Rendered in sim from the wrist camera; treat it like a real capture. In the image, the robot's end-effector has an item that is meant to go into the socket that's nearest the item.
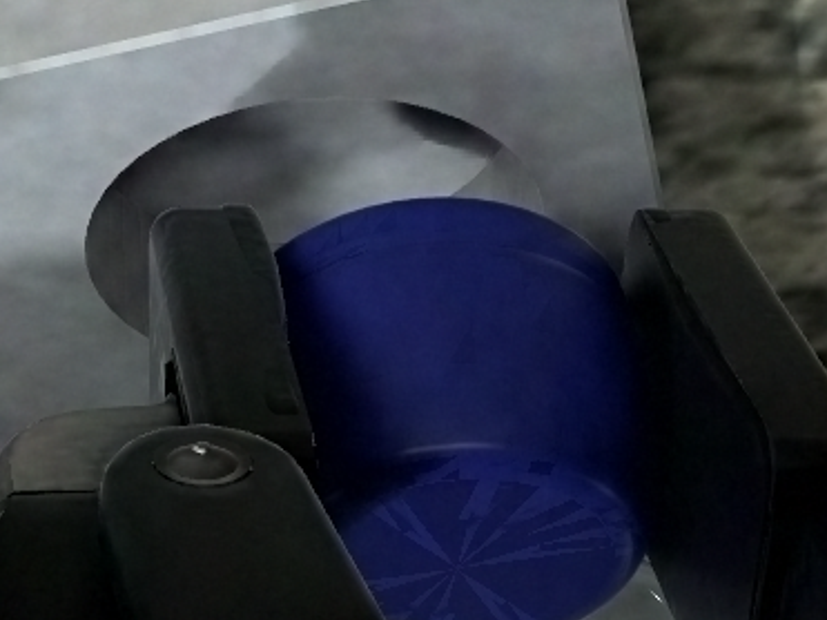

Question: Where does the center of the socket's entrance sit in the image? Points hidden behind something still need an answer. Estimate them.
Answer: (313, 244)

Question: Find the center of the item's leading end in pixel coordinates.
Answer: (420, 317)

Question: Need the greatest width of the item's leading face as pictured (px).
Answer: 399 px

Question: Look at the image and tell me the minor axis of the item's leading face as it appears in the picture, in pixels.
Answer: 243 px

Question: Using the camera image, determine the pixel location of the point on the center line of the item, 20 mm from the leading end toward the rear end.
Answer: (452, 541)

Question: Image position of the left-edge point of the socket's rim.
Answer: (87, 269)

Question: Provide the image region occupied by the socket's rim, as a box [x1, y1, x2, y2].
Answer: [85, 97, 544, 369]

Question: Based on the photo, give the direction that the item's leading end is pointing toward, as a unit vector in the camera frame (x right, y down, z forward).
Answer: [-0.01, -0.72, 0.69]

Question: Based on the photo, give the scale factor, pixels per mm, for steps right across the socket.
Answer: 12.6

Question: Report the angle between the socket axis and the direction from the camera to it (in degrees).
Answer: 54°

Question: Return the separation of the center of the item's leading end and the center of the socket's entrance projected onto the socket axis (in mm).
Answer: 8.4 mm

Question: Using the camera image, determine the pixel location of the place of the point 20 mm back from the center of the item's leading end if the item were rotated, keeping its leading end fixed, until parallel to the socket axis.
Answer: (452, 551)

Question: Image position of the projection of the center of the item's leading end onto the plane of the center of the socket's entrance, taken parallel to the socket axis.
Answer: (408, 229)

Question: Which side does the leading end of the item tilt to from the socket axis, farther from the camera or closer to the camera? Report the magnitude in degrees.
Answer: farther, 4°

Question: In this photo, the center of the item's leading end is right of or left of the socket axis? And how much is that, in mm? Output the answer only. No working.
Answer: right, 7.5 mm

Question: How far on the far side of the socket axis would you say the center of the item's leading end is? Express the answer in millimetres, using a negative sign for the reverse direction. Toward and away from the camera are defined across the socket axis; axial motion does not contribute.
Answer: -0.6

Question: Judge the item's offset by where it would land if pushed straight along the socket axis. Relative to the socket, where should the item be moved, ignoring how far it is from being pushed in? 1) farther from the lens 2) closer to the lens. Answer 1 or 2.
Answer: 1
